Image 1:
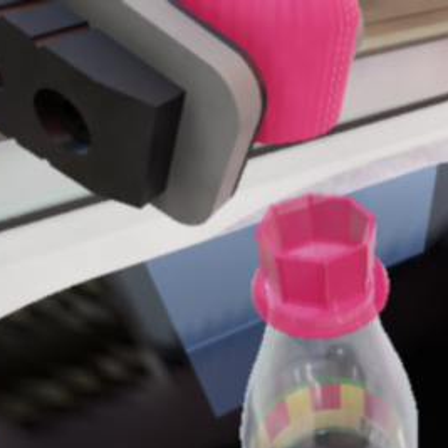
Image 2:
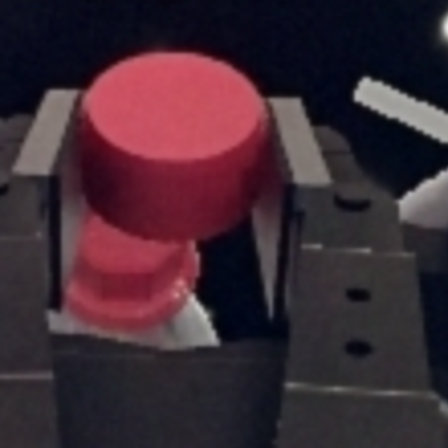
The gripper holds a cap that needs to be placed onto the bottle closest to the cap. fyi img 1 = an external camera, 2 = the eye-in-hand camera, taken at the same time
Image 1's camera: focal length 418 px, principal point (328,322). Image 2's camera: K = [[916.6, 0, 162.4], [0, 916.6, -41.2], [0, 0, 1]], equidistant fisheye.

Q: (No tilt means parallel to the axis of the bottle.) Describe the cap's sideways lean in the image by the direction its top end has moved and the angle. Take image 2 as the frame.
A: Left, 4°

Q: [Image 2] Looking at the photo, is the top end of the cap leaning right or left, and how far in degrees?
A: Left, 4°

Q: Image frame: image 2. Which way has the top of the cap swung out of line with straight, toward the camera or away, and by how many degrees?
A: Away from the camera, 11°

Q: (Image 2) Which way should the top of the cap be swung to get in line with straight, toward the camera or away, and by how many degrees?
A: Toward the camera, 11°

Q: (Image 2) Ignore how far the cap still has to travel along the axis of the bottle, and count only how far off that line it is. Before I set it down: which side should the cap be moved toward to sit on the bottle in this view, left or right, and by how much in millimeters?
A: Left, 7.2 millimeters

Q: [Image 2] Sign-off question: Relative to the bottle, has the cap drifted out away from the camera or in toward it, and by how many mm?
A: In toward the camera, 7.1 mm

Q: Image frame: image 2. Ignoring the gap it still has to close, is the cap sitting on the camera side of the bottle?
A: Yes

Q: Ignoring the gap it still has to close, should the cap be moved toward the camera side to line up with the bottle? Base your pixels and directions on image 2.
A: No
